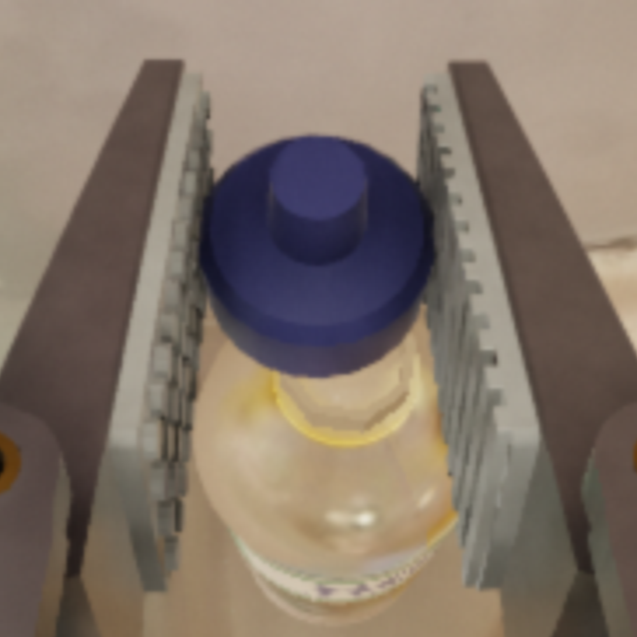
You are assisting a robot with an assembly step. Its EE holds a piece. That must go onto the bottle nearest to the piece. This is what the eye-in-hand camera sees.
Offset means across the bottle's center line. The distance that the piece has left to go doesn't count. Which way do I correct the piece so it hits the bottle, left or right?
right

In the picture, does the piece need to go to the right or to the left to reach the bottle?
It needs to go to the right.

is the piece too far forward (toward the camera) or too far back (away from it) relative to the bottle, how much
too far forward, 1.3 mm

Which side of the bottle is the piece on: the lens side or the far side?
the lens side
